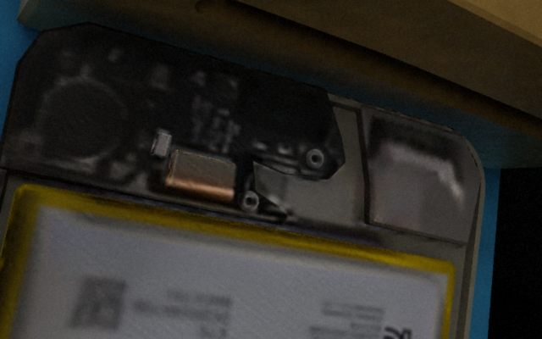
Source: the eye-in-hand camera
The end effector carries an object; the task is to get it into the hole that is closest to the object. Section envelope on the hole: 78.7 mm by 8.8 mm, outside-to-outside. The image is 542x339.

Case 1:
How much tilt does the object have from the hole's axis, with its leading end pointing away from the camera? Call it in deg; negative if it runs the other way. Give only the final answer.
1

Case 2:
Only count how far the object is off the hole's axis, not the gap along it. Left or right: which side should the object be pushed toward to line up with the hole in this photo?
right

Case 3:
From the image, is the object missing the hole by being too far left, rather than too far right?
Yes

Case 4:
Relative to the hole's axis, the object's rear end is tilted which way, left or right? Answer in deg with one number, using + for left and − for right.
1

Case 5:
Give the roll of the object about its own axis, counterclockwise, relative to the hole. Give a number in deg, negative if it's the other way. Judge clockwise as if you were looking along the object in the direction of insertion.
10
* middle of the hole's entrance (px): (439, 90)
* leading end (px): (292, 82)
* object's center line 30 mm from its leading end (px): (258, 279)
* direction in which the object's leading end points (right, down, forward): [0.17, -0.97, 0.14]
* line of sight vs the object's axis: 73 degrees
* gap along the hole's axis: 1.8 mm
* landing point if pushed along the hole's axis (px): (294, 71)
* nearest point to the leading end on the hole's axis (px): (438, 101)
